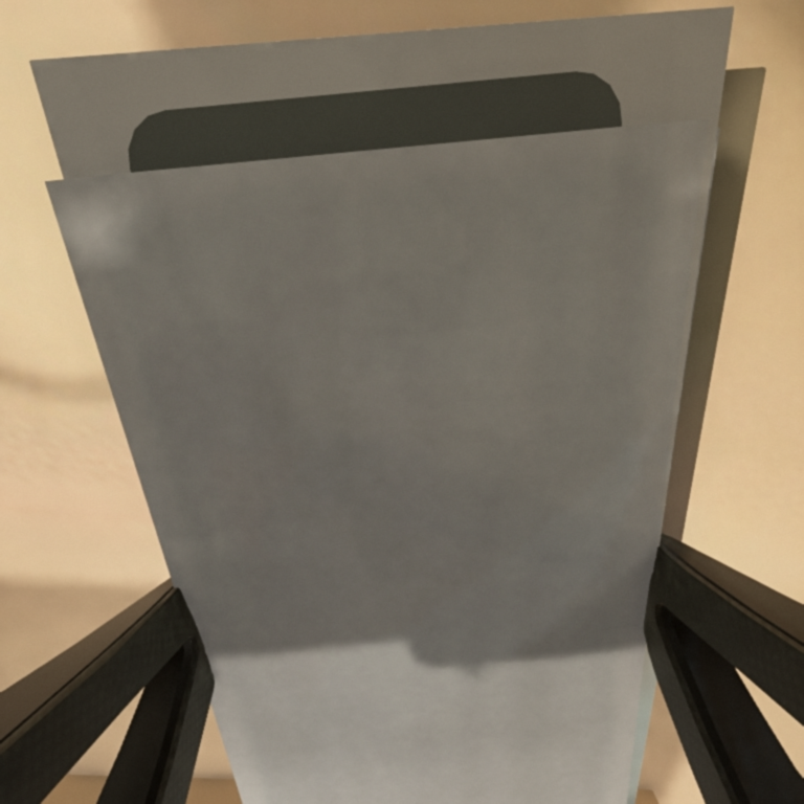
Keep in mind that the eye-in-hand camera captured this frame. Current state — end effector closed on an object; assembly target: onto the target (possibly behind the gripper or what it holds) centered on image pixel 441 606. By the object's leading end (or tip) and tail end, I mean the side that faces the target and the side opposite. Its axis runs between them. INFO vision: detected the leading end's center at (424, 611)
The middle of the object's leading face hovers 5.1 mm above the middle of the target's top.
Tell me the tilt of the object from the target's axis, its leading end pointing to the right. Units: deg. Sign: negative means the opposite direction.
0
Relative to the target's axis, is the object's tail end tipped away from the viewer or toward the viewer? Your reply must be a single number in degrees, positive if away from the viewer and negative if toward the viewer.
-1
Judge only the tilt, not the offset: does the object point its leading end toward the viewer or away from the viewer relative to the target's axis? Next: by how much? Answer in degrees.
1 degree away
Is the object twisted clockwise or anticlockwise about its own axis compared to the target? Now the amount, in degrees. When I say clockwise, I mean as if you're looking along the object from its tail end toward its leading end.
0 degrees
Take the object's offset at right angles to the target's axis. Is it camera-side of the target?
Yes.
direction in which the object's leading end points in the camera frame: [-0.03, -0.37, 0.93]
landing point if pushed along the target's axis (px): (422, 591)
